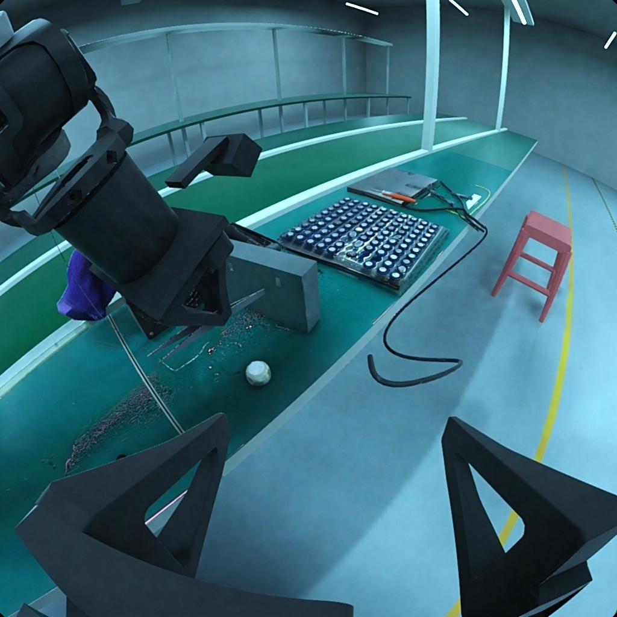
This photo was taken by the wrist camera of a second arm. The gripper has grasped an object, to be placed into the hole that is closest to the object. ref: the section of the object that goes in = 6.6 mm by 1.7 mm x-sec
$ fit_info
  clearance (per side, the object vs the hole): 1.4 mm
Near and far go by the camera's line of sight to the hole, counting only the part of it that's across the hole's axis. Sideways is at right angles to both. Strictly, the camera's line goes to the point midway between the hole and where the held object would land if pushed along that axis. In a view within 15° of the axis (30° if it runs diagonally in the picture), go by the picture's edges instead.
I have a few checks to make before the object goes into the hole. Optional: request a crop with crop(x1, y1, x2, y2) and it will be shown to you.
crop(200, 250, 300, 350)
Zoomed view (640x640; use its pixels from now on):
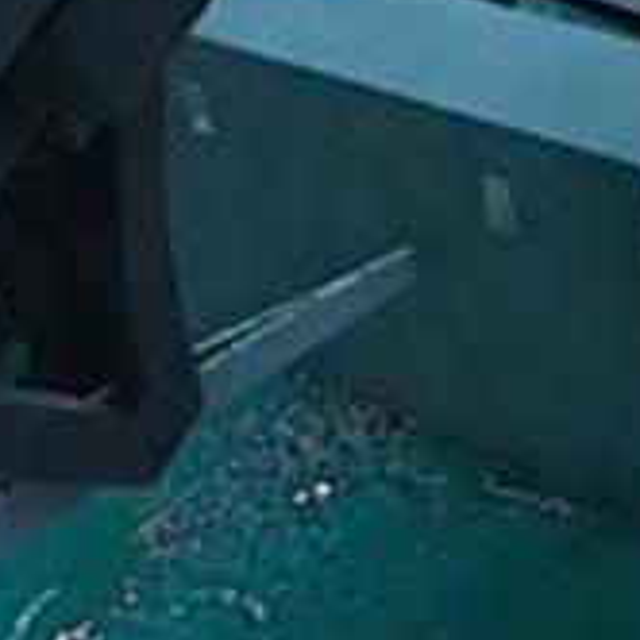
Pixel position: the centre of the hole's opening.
(498, 203)
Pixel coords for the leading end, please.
(410, 264)
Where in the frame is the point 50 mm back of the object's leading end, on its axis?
(184, 395)
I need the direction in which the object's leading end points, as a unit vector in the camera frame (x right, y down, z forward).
[0.52, -0.40, 0.76]
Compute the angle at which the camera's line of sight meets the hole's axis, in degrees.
53°
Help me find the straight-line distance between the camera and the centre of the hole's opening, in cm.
30.7 cm
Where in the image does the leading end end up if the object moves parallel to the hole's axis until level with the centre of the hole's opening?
(480, 196)
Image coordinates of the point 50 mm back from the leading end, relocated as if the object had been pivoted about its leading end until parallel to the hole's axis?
(201, 470)
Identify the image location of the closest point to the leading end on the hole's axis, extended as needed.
(427, 272)
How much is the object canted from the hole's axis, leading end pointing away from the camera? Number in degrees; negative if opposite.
11
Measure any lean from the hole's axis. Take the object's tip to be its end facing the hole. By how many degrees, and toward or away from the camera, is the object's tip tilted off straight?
11 degrees, away from the camera.
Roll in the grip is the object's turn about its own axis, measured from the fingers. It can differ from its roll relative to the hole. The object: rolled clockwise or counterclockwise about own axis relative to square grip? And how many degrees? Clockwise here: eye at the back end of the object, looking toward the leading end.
Unclear from this view: probably between 24° clockwise and 12° counterclockwise. I'd look again from closer, or from another side.
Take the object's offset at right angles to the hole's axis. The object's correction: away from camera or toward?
Toward the camera.
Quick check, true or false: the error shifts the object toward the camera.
False
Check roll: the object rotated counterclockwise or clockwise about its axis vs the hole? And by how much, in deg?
Can't tell exactly from this view: probably between 14° clockwise and 23° counterclockwise. I'd look again from closer, or from another side.
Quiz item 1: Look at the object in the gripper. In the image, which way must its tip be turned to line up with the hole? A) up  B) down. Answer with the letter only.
A
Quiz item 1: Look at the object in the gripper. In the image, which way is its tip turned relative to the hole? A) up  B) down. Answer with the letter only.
B
